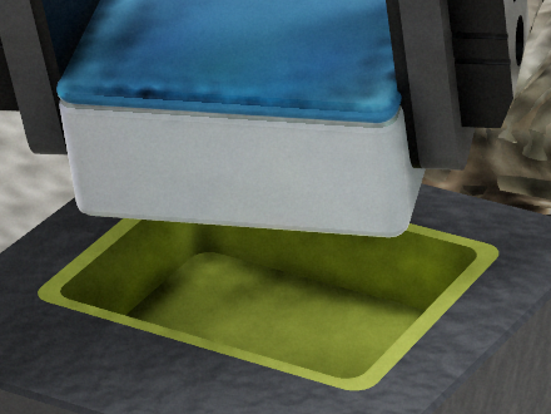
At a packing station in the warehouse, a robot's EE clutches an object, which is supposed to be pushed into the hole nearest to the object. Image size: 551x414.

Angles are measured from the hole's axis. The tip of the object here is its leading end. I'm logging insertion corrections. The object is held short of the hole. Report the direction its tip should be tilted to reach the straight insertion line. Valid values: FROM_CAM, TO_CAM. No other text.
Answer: TO_CAM
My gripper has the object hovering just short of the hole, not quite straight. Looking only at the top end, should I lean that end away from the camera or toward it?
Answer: Away from the camera.
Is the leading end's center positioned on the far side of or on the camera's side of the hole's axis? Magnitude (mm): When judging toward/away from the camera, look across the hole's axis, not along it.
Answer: Far side, 3.4 mm
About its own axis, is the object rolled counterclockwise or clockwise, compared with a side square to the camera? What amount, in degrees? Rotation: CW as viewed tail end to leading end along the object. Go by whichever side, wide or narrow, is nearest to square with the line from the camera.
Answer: Clockwise, 19°
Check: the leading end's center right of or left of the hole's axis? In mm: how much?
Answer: Right, 0.6 mm
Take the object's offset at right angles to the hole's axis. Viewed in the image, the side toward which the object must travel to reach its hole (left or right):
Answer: Left
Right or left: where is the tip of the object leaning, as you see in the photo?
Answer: right
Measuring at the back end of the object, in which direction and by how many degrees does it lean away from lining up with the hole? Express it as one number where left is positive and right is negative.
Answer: +2°
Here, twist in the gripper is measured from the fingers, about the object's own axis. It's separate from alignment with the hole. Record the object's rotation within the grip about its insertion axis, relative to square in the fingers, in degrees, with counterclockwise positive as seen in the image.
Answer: -2°
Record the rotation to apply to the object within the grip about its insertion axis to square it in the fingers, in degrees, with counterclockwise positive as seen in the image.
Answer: +2°
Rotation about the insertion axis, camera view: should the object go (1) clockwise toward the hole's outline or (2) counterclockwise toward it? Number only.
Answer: 1
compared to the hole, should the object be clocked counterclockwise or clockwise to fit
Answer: clockwise
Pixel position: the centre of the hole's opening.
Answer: [270, 273]
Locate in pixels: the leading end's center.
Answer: [266, 158]
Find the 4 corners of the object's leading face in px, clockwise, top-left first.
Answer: [139, 81], [458, 100], [403, 243], [66, 218]
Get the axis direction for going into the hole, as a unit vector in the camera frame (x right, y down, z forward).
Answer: [0.05, 0.87, 0.50]
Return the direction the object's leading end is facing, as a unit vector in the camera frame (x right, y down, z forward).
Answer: [0.08, 0.81, 0.58]
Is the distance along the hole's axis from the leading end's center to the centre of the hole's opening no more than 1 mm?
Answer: No
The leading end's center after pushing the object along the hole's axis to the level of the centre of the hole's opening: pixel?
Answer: [274, 259]
